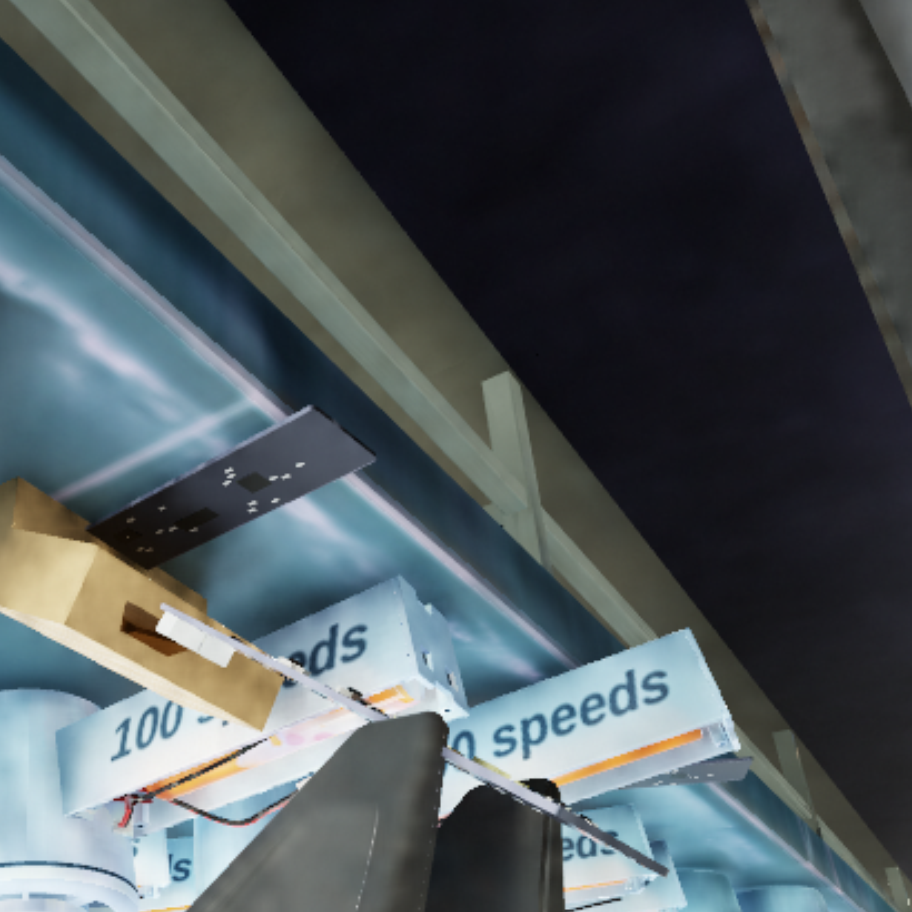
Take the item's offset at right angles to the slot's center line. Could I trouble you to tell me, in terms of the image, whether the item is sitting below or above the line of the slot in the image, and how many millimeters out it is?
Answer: Above, 1.3 mm

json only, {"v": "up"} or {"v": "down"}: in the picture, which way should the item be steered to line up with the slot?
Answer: {"v": "down"}

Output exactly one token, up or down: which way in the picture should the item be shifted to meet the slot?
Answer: down

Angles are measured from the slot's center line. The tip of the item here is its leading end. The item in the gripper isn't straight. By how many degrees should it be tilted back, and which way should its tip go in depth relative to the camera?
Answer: 17°, tip toward the camera

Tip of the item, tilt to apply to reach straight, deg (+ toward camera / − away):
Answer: 17°

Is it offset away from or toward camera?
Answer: Toward

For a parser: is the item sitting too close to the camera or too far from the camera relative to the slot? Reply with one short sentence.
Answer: It is too close to the camera.

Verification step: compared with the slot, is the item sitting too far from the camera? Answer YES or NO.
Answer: NO

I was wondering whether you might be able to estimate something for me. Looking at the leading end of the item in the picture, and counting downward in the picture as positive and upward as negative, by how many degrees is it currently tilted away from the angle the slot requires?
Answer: -7°

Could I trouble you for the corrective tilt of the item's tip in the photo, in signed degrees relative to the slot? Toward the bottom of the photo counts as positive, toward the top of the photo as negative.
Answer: +7°

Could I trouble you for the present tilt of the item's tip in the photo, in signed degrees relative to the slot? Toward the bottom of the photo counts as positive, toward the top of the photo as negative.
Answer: -7°
